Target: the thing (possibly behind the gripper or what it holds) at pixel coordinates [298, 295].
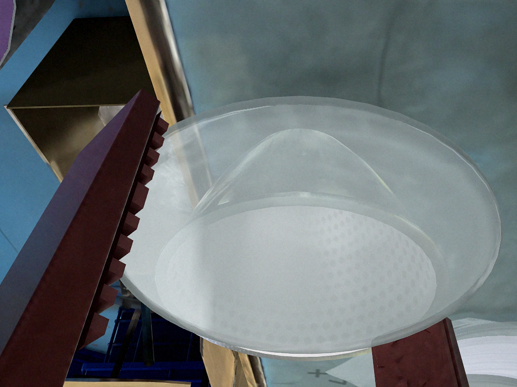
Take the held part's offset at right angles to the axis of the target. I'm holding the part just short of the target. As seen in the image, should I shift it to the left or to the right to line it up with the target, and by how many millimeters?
To the right, 0.7 mm
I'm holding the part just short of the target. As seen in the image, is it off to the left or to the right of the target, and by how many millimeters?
To the left, 0.7 mm
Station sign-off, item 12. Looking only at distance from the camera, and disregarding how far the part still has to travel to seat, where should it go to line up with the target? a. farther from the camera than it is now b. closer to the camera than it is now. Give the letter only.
a
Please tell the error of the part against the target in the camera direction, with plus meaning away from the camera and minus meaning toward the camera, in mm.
-24.8 mm
